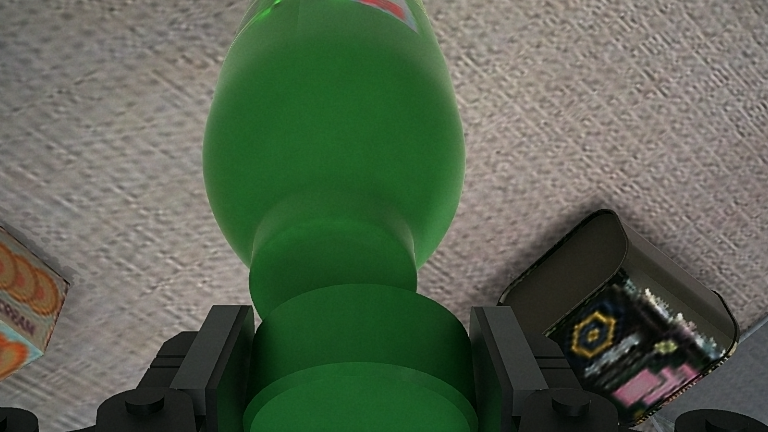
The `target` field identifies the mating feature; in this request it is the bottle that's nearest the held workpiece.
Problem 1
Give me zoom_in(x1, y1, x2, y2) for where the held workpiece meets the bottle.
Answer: zoom_in(180, 92, 520, 432)
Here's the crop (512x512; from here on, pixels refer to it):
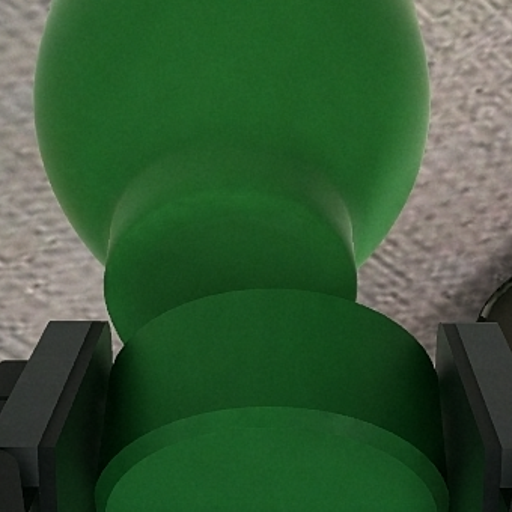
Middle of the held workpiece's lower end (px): [273, 398]
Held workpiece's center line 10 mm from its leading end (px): [272, 468]
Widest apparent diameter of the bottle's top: 250 px
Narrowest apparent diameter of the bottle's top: 195 px
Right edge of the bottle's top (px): [356, 301]
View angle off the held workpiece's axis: 53°
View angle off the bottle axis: 39°
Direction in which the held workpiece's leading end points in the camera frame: [0.00, -0.70, 0.72]
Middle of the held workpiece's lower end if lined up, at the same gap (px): [229, 397]
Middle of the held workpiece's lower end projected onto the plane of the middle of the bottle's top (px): [271, 302]
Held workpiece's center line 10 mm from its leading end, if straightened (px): [275, 457]
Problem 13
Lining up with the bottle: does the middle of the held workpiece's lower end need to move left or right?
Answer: Left
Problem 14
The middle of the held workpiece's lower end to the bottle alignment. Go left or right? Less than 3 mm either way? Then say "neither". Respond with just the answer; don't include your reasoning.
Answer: Left
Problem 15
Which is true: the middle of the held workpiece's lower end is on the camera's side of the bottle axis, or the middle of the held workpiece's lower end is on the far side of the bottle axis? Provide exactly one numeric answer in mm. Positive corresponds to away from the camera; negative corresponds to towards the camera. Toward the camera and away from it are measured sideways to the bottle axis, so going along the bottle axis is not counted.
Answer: 0
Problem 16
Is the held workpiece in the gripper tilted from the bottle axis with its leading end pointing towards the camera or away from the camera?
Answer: Towards
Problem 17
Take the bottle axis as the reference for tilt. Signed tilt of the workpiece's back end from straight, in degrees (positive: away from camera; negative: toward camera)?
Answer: +11°
